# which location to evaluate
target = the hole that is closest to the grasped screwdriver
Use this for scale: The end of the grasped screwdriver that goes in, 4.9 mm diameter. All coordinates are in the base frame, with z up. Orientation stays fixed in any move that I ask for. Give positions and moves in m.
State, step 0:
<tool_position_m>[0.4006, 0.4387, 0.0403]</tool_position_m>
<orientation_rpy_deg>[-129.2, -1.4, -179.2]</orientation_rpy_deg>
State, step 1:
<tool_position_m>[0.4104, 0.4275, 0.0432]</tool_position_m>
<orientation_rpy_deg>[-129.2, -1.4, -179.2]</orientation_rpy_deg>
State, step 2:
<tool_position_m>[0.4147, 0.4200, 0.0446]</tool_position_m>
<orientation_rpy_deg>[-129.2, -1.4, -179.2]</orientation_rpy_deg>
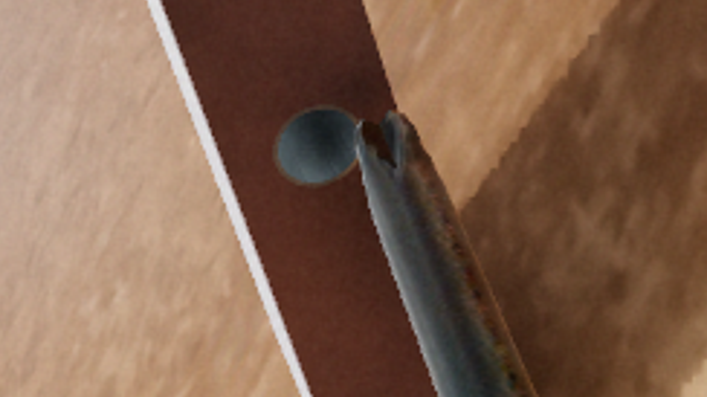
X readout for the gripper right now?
0.4147

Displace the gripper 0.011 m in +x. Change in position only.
[0.0110, 0.0000, 0.0000]
